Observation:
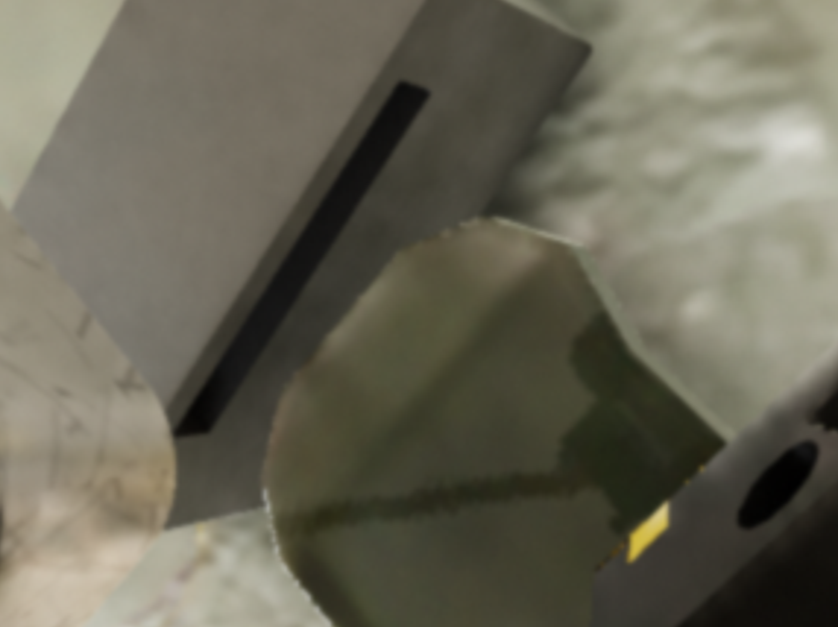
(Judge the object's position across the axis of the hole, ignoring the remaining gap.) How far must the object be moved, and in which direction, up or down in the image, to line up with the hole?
1 mm up
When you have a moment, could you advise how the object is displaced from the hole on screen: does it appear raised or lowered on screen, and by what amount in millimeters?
Lowered, 1 mm
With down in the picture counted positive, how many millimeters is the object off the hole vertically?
1 mm
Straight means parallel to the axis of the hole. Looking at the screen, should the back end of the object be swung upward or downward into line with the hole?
upward
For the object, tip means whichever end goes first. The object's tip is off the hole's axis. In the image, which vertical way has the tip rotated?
Up
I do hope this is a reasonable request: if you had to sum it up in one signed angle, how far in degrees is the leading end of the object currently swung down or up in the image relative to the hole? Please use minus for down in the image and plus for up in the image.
+5°
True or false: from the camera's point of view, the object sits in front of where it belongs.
False
